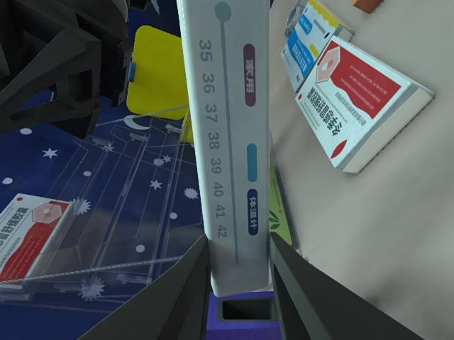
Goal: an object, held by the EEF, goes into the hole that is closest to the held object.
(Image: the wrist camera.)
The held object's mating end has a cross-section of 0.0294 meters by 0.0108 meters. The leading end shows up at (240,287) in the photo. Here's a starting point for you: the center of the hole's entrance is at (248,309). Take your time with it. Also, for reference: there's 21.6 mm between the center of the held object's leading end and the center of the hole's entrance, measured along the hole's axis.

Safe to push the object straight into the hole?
No. Tilt the object's tail end 10° towards the camera, pivoting on its leading end. Twist it 14° clockwise, as seen from its tail end. Shift the object 0.34 cm right. Then guide it straight in.
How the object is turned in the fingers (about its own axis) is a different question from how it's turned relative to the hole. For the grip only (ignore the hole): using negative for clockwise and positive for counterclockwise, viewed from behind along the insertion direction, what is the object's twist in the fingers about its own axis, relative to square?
15°
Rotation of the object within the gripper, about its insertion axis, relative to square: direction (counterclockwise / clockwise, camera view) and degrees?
counterclockwise, 15°
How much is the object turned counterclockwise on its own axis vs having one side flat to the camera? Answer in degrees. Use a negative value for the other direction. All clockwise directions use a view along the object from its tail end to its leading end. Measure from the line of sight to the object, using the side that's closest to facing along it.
14
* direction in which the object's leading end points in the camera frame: [0.06, 0.93, 0.35]
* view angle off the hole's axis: 28°
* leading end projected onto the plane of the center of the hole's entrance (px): (242,310)
